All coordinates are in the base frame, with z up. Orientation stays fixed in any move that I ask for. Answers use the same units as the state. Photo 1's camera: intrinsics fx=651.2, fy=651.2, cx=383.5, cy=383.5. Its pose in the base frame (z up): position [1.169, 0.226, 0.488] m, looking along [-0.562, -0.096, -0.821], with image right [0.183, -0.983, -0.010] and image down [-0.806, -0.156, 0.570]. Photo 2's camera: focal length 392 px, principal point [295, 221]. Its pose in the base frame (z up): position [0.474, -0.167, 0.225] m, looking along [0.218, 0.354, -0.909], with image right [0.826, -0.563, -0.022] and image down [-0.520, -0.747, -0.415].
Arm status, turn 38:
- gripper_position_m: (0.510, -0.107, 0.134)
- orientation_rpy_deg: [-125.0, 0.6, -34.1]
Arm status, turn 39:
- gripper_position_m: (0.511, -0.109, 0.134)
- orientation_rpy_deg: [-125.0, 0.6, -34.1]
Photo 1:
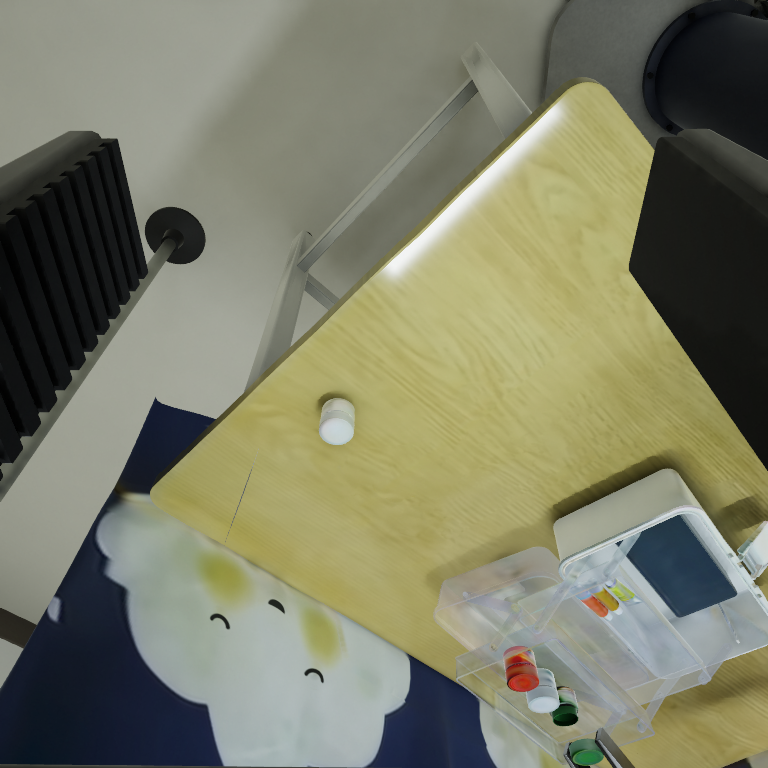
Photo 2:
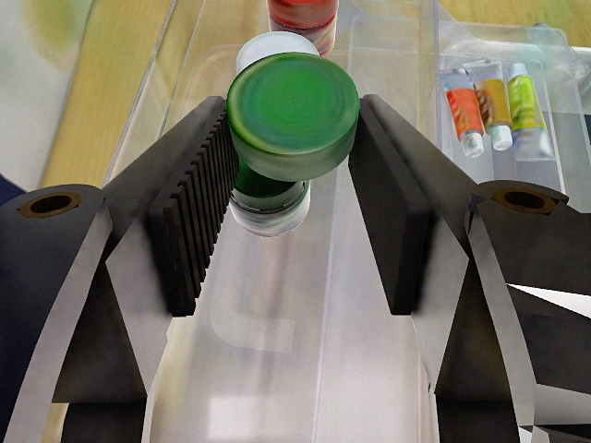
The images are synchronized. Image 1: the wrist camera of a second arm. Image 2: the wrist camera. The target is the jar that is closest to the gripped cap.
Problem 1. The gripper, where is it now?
(0.511, -0.109, 0.134)

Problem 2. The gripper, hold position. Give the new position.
(0.511, -0.109, 0.134)

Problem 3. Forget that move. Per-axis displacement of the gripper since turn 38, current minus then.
(0.001, -0.002, 0.000)
